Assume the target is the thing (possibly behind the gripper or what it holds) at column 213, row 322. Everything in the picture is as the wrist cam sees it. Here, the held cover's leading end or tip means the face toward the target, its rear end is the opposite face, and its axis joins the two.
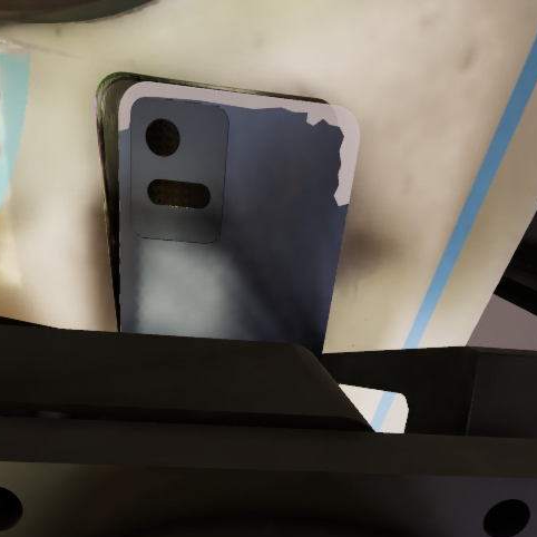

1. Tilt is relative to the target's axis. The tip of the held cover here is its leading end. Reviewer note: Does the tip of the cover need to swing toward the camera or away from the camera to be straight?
The tip needs to swing 13° toward the camera.
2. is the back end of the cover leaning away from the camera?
no
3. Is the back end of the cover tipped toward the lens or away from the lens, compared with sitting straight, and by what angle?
Toward the lens, 13°
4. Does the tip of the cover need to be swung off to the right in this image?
No.
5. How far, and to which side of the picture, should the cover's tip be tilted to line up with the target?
5° to the left
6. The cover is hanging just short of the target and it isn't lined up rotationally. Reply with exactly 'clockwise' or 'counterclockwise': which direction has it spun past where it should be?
clockwise
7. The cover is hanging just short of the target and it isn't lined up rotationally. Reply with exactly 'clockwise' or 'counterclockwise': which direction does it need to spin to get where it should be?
counterclockwise
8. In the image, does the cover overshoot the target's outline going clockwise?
Yes.
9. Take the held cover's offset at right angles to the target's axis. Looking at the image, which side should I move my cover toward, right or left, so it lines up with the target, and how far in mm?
Left, 0.9 mm
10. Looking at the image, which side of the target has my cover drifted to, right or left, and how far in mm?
Right, 0.9 mm
